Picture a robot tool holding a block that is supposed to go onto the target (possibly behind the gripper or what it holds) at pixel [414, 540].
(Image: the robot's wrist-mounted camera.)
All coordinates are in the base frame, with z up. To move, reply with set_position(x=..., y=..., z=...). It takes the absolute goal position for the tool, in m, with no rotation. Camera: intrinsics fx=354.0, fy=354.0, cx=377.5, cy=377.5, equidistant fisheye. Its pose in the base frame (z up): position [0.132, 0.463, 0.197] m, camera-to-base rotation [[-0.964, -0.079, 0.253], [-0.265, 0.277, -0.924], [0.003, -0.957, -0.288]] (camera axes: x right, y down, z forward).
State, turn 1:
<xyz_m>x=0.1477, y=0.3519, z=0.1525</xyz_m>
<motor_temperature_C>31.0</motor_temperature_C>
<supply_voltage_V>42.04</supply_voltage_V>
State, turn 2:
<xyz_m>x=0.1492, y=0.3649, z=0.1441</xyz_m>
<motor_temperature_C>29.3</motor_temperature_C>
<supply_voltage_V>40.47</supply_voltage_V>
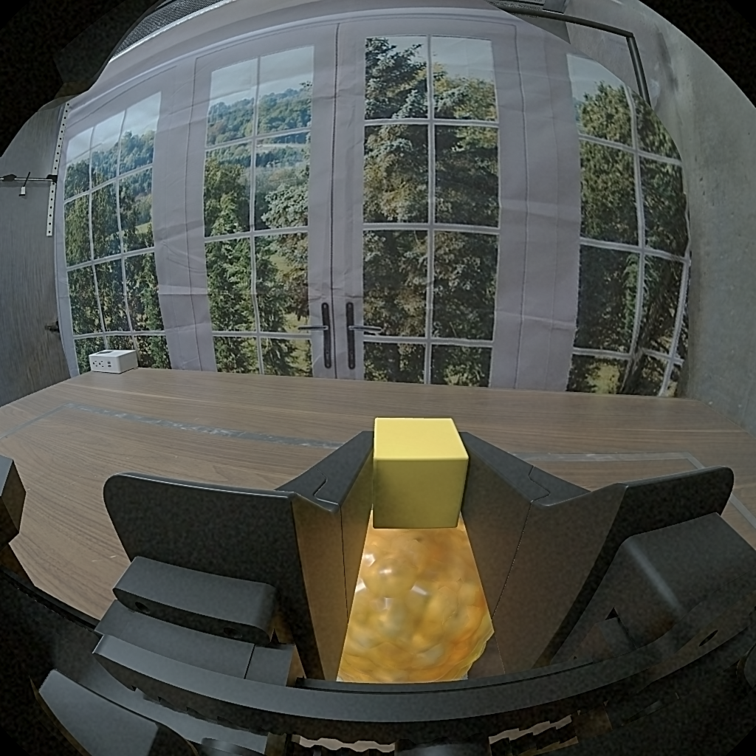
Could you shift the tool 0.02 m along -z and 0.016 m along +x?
set_position(x=0.1652, y=0.3649, z=0.1241)

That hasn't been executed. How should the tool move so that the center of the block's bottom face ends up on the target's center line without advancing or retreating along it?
set_position(x=0.1485, y=0.3580, z=0.1441)

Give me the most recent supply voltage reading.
40.47 V
